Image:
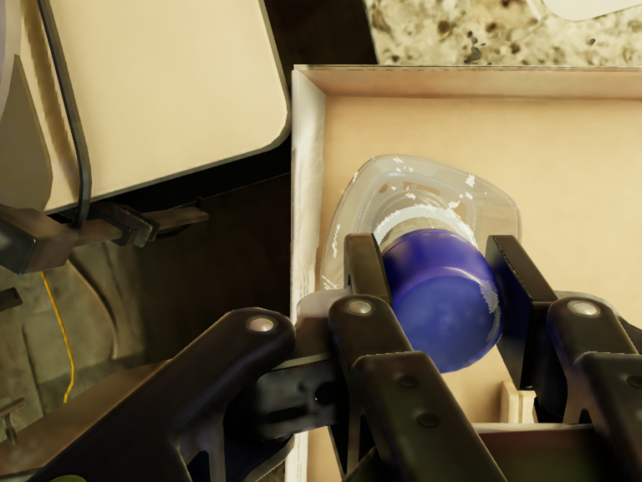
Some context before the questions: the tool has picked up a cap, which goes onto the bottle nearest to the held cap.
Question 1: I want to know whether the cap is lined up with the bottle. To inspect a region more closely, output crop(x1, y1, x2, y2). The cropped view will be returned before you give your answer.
crop(330, 190, 530, 390)
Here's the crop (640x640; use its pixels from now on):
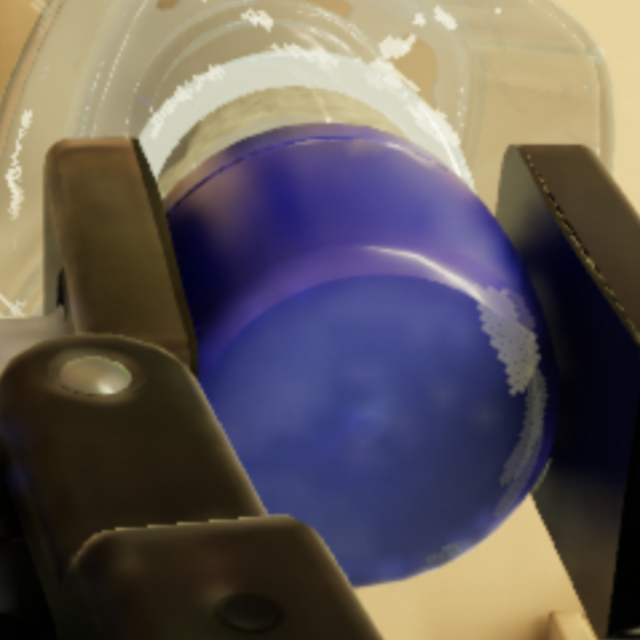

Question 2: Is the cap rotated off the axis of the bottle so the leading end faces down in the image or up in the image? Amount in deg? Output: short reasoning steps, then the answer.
Leading end at (308, 289)
20 mm back along its center line: (360, 419)
If it were straight, that would be at (319, 325)
The difference has a component of 96.8 px down in the image
At about 14.2 px/mm, that's 96.8 / 14.2 = 6.8 mm
Its back end leans asin(6.8 / 20) = 20° that way, so its leading end points up in the image
So: up, 20°

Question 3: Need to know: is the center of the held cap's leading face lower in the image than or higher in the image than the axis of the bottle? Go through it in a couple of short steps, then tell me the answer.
Leading end at (308, 289), bottle at (300, 254)
Gap along the axis ≈ 8.9 mm
Pushed straight on, it lands at (305, 276)
Its miss has a component of 21.8 px down in the image
Scale that way ≈ 12.03 px/mm
Offset = 21.8 / 12.03 = 1.8 mm
So: lower

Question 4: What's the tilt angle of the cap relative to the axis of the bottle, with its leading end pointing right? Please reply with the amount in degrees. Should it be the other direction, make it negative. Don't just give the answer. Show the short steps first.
Leading end at (308, 289)
20 mm back along its center line: (360, 419)
If it were straight, that would be at (319, 325)
The difference has a component of 43.8 px right
At about 14.51 px/mm, that's 43.8 / 14.51 = 3.0 mm
Its back end leans asin(3.0 / 20) = 9° that way, so its leading end points left
So: -9
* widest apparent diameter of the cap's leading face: 378 px
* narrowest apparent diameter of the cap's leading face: 328 px
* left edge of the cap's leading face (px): (120, 300)
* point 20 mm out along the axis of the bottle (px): (309, 283)
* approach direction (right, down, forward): [0.12, -0.07, 0.99]
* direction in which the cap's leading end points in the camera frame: [-0.04, -0.40, 0.91]
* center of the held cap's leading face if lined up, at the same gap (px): (304, 266)
